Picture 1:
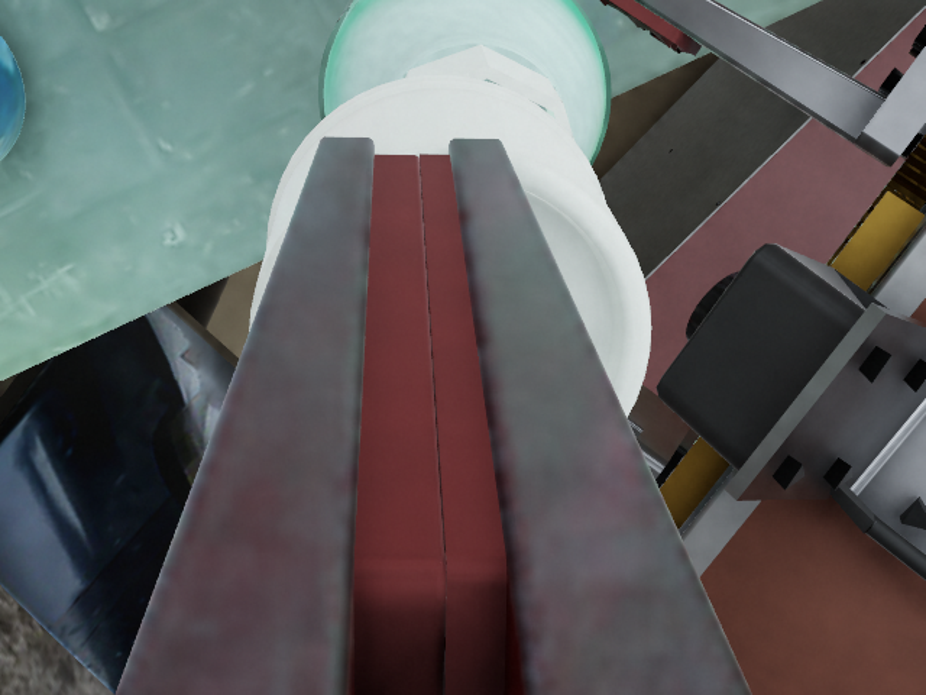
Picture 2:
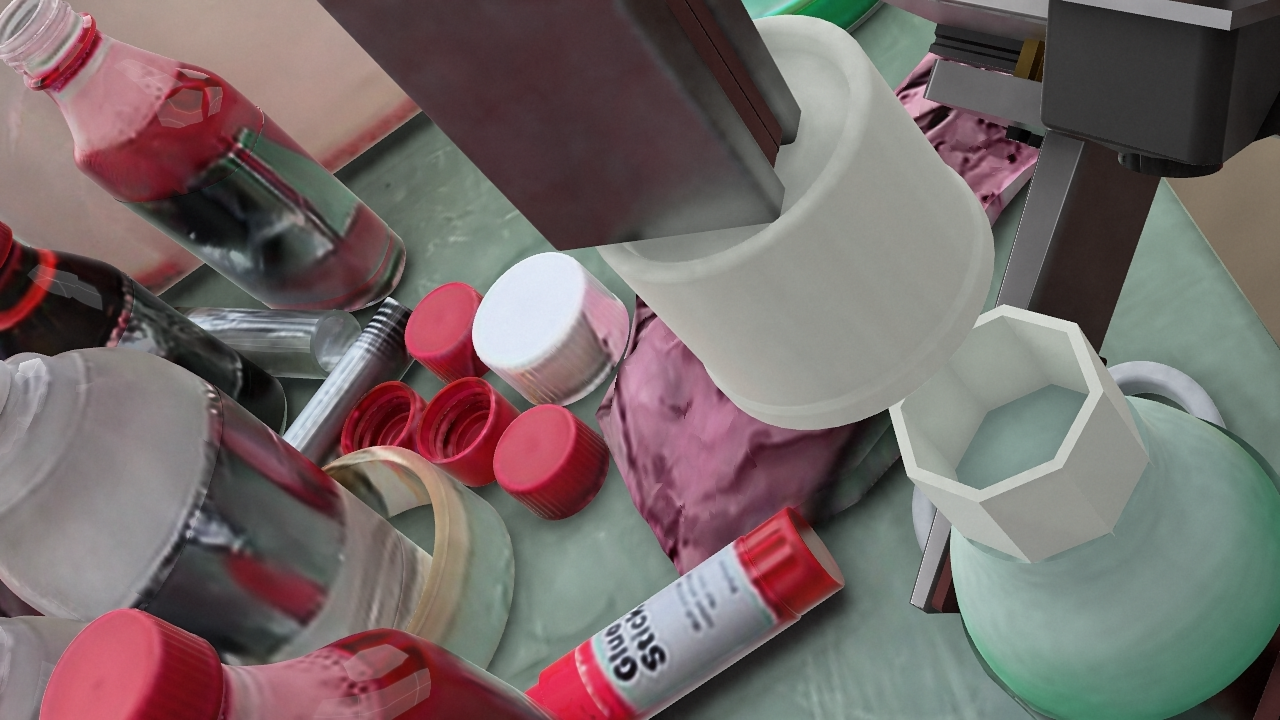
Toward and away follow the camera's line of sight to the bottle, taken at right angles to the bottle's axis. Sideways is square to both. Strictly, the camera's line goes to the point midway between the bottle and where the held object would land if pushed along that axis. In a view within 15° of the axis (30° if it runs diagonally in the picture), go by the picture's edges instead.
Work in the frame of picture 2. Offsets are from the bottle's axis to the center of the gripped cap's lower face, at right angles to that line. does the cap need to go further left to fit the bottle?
no
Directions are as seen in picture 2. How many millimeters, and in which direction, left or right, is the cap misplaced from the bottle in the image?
4.8 mm, left
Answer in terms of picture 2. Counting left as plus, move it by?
-4.8 mm
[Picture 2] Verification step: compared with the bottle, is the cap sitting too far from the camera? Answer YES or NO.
NO
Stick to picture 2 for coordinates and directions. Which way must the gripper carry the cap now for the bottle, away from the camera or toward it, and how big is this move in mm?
Away from the camera, 3.4 mm.
